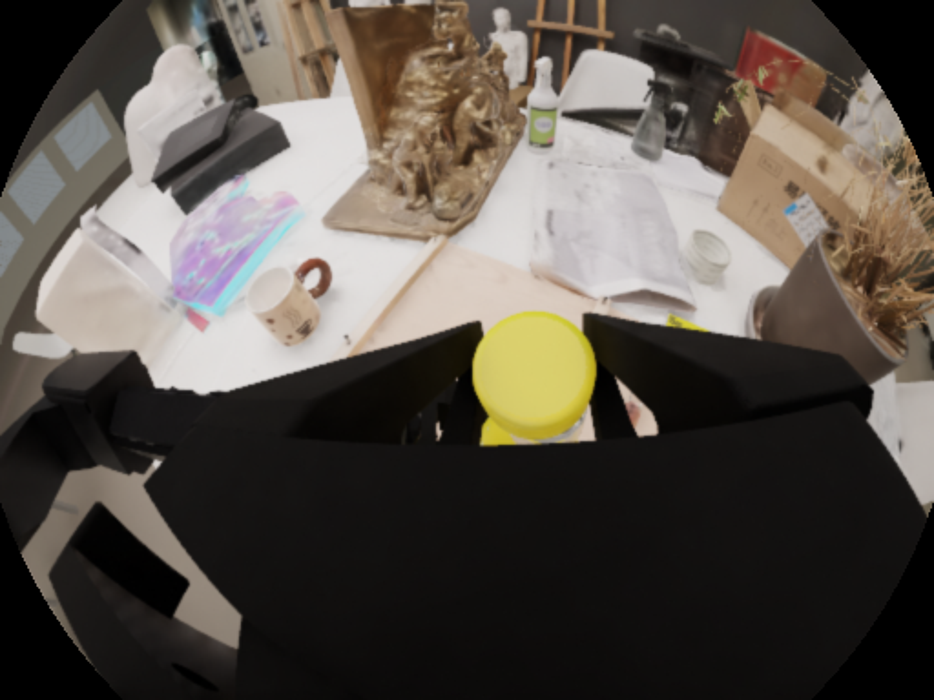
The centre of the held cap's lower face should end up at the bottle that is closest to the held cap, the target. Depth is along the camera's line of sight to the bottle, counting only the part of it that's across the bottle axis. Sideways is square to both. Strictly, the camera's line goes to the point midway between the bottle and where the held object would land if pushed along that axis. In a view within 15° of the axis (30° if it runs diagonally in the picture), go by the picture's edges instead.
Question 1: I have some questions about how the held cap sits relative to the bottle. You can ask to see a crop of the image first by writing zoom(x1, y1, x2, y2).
zoom(460, 290, 650, 480)
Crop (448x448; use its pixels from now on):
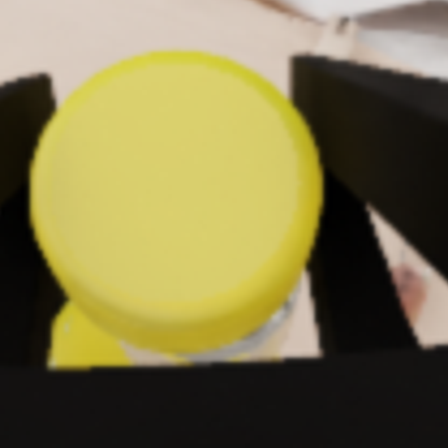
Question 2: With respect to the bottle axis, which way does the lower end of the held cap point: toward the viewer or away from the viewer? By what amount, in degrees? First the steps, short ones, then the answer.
Lower end at (180, 224)
10 mm back along its center line: (177, 200)
If it were straight, that would be at (190, 189)
The difference has a component of 14.5 px toward the viewer
At about 8.47 px/mm, that's 14.5 / 8.47 = 1.7 mm
Its upper end leans asin(1.7 / 10) = 10° that way, so its lower end points away from the viewer
Final answer: 10° away
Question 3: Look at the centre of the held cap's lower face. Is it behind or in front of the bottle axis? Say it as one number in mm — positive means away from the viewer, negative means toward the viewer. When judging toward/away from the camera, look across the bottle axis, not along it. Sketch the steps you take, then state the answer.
Lower end at (180, 224), bottle at (219, 263)
Gap along the axis ≈ 27.3 mm
Pushed straight on, it lands at (159, 292)
Its miss has a component of 49.2 px toward the viewer
Scale that way ≈ 6.22 px/mm
Offset = 49.2 / 6.22 = 7.9 mm
Final answer: -7.9
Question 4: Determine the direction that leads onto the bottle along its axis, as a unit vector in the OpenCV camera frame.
[0.07, 0.47, 0.88]
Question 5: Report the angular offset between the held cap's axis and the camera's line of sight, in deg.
15
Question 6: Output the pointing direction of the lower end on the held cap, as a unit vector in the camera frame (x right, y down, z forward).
[0.23, 0.35, 0.91]
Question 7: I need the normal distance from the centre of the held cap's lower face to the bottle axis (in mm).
10.5
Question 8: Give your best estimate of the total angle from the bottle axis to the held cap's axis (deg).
11
